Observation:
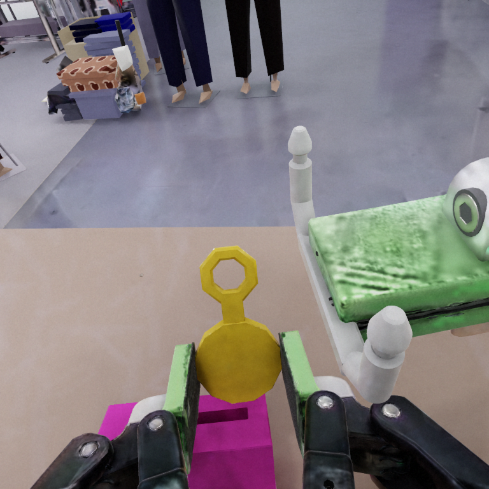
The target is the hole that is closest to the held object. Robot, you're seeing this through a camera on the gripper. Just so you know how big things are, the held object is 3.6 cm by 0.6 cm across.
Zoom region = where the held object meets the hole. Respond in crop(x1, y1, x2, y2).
crop(120, 180, 420, 480)
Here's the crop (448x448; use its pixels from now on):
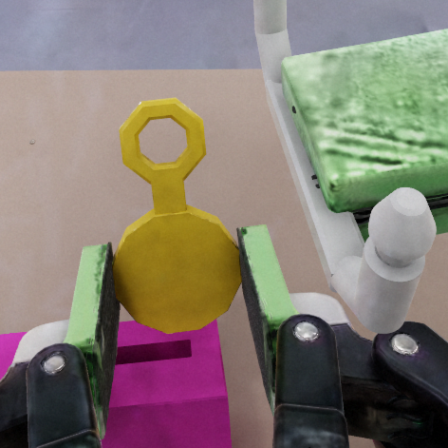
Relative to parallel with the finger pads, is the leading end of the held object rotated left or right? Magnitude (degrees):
0°
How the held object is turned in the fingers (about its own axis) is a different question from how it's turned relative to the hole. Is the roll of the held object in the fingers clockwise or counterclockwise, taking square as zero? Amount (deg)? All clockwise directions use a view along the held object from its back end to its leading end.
Counterclockwise, 1°
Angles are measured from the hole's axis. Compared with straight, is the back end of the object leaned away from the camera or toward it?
Away from the camera
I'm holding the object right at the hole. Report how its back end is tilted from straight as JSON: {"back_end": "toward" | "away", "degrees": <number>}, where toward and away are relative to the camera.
{"back_end": "away", "degrees": 10}
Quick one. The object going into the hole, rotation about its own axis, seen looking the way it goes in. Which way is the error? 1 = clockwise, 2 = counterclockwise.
2
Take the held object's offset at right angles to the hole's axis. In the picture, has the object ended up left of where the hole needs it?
No
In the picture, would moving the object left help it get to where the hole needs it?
Yes
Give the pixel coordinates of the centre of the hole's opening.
x=129, y=354
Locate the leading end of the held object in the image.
x=183, y=326
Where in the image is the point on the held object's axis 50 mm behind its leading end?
x=165, y=162
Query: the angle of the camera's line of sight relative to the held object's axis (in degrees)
57°
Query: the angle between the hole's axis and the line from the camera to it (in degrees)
45°
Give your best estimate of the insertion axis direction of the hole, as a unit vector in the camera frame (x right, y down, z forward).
[0.08, 0.94, 0.34]
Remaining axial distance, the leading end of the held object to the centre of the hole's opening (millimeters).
7.9 mm
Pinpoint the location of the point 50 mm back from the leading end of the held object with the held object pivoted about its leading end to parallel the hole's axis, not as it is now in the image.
x=167, y=174
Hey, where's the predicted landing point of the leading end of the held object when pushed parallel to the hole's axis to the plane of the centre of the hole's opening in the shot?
x=185, y=347
